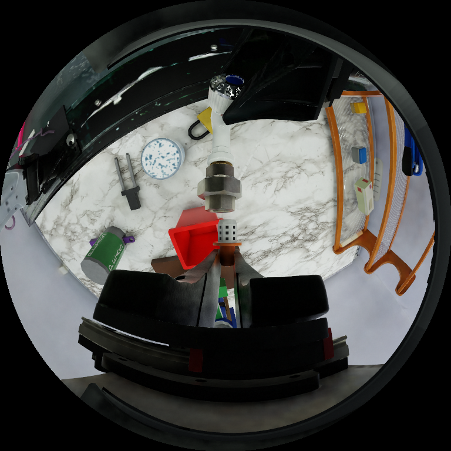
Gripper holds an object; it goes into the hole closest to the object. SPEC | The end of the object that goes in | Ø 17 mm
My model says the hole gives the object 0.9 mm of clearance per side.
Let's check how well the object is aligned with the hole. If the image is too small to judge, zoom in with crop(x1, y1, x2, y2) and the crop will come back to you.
crop(170, 190, 270, 290)
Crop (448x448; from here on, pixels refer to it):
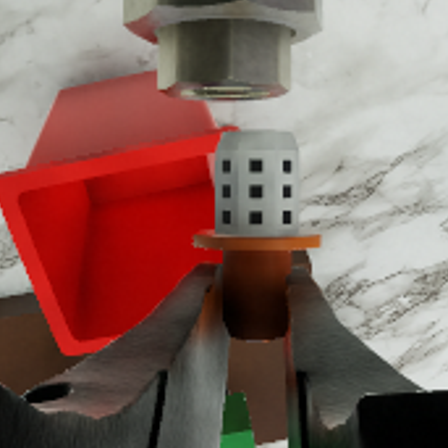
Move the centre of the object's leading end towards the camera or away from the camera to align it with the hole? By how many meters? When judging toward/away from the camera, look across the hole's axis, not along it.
Hard to tell from this view: probably between 0.003 m towards and 0.014 m away. I'd look again from closer, or from another side.
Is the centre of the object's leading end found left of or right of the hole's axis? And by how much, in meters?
0.007 m right
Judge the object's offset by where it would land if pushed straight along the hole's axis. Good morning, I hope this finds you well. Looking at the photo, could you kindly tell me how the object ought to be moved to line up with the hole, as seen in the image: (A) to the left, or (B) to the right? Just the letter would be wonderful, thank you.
A
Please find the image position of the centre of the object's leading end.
(258, 132)
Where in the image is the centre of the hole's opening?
(225, 94)
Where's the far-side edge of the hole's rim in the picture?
(226, 100)
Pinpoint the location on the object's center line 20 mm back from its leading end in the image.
(257, 230)
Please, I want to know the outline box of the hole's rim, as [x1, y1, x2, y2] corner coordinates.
[178, 88, 271, 99]
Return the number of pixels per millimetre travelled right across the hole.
4.8
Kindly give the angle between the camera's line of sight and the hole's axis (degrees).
83
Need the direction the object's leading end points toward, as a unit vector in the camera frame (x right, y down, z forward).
[0.00, -1.00, 0.03]
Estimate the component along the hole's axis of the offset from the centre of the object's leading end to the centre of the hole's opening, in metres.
0.008
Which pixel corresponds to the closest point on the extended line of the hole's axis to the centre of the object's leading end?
(225, 132)
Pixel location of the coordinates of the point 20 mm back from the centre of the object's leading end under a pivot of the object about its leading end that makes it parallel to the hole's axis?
(258, 230)
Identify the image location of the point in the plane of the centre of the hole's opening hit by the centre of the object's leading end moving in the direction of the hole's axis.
(257, 94)
